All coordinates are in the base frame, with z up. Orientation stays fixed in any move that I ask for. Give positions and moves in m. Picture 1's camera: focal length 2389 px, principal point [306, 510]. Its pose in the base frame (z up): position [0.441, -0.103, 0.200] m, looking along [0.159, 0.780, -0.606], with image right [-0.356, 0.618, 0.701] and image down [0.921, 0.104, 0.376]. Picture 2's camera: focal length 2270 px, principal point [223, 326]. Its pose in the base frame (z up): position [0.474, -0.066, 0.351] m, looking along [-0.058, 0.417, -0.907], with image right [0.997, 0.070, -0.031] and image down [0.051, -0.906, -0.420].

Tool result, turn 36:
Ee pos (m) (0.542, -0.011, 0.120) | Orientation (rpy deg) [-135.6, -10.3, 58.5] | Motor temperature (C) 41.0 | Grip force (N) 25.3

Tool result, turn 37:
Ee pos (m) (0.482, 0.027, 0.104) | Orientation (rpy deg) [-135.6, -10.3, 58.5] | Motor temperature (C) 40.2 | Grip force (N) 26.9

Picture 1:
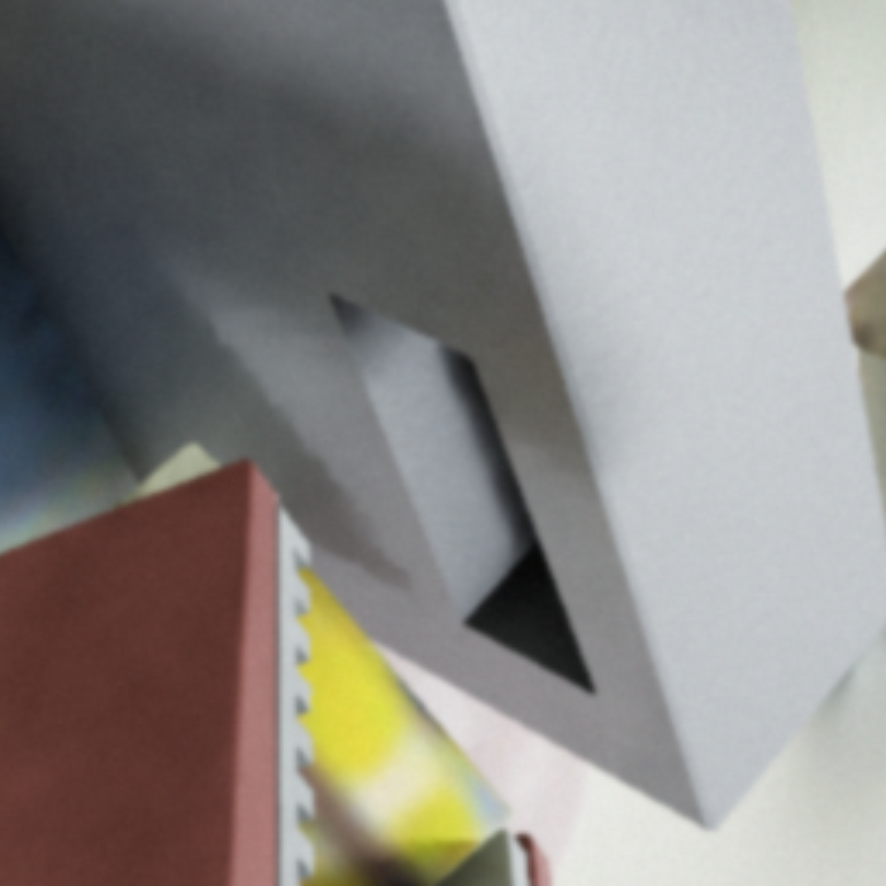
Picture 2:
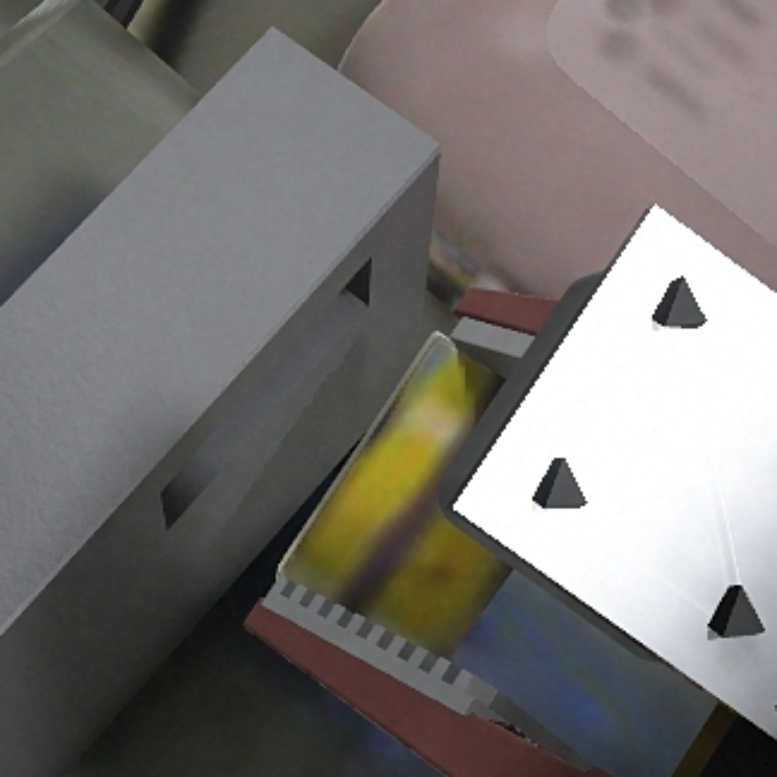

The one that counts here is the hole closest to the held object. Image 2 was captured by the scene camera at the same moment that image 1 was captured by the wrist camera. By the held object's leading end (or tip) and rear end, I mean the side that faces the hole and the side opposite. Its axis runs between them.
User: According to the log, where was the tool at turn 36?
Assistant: (0.542, -0.011, 0.120)
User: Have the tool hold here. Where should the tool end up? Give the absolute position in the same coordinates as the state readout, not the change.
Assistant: (0.482, 0.027, 0.104)
